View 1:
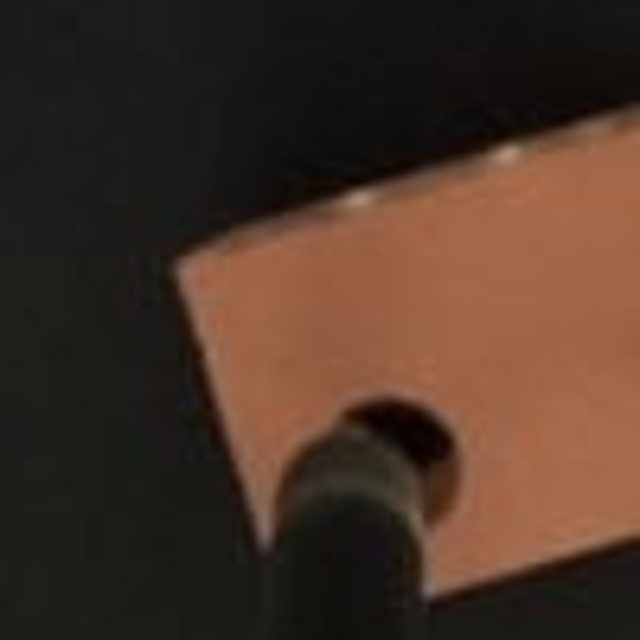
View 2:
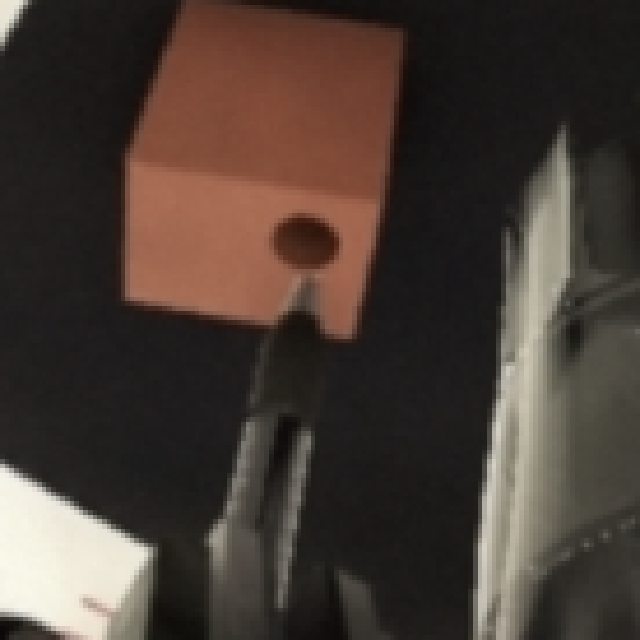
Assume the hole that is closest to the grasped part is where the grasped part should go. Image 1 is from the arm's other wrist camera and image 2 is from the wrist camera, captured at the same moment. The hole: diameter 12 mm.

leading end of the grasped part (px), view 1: (350, 444)
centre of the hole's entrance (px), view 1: (388, 471)
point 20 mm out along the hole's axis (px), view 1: (378, 510)
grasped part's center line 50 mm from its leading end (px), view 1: (341, 625)
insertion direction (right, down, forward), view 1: [0.06, -0.12, 0.99]
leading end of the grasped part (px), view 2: (309, 281)
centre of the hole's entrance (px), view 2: (305, 243)
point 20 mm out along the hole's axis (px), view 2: (290, 321)
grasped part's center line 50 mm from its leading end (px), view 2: (268, 483)
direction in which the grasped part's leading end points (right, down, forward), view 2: [0.16, -0.68, 0.72]
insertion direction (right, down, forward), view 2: [0.16, -0.74, 0.65]
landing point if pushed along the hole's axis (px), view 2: (312, 260)
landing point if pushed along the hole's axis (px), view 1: (353, 435)
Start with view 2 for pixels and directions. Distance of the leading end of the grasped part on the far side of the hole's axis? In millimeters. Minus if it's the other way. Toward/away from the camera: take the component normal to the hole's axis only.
3.7
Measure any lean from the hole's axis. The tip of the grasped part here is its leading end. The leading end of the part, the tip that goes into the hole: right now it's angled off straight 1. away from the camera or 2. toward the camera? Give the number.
1
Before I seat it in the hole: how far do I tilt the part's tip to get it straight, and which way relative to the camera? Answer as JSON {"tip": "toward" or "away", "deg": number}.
{"tip": "toward", "deg": 5}
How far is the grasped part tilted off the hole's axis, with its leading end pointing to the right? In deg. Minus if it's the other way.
1
